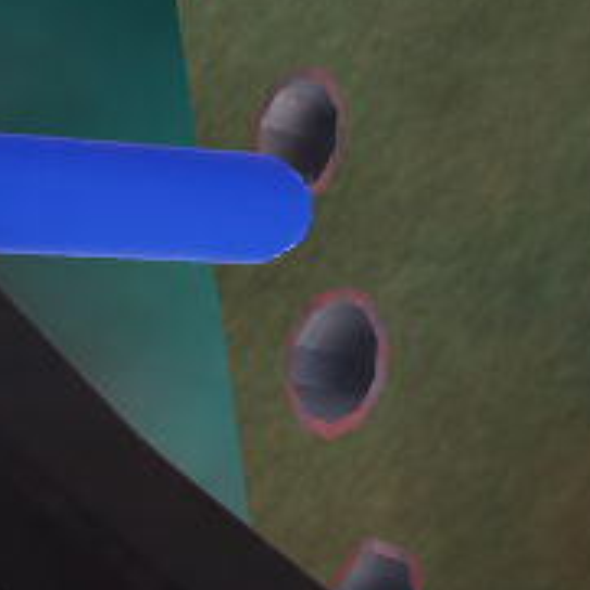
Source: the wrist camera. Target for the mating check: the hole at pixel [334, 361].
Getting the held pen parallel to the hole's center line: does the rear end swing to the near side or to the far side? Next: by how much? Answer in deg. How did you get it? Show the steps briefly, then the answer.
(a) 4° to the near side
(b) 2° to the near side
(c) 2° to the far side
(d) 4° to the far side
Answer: If it were straight, the held pen would be seen about 49° from end-on
It's seen about 53° from end-on
Its rear end leans 53 - 49 = 4° to the far side, so its leading end points to the near side
Final answer: a
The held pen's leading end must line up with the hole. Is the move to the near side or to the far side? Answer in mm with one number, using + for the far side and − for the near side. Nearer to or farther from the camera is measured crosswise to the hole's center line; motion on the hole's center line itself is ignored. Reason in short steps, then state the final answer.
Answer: Leading end at [288, 210], hole at [334, 361]
Gap along the axis ≈ 12.5 mm
Pushed straight in, it lands at [412, 241]
Its miss has a component of 51.4 px to the near side
Scale that way ≈ 9.19 px/mm
Offset = 51.4 / 9.19 = 5.6 mm
Final answer: 5.6
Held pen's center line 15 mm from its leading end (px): [111, 199]
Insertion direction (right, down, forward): [0.77, 0.24, 0.60]
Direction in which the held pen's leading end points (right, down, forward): [0.82, 0.10, 0.56]
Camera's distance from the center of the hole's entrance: 18.3 cm
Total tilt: 9°
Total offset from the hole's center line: 11.5 mm
